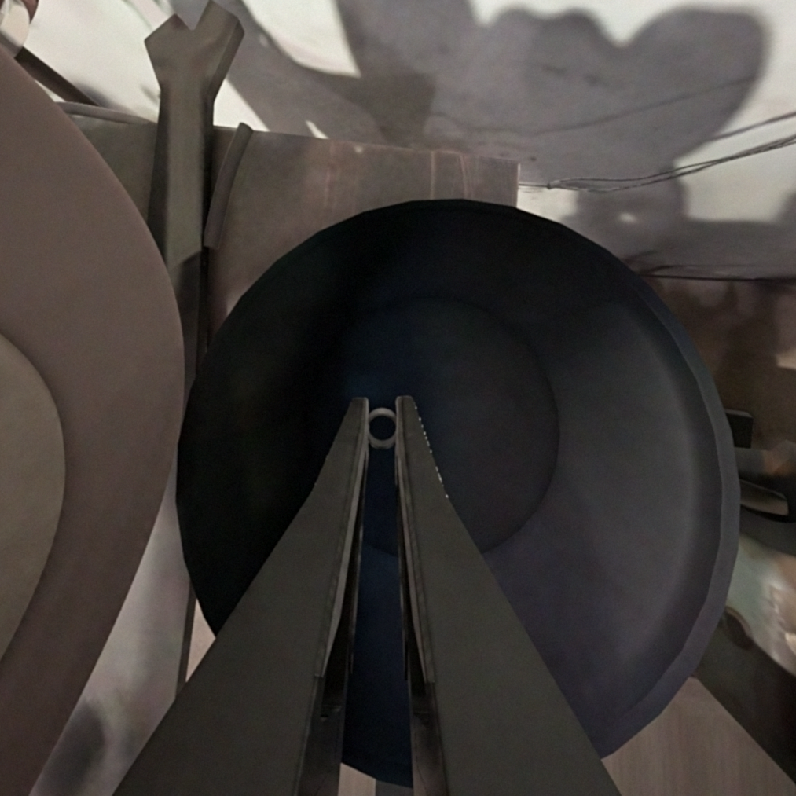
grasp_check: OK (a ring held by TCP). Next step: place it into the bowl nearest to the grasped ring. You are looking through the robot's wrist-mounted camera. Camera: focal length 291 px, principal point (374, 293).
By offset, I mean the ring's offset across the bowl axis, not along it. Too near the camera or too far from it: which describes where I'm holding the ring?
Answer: Too near the camera.

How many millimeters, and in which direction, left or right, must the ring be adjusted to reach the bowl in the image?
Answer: 19.0 mm, right

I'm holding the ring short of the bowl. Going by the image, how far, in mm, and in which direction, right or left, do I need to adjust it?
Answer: 19.0 mm, right
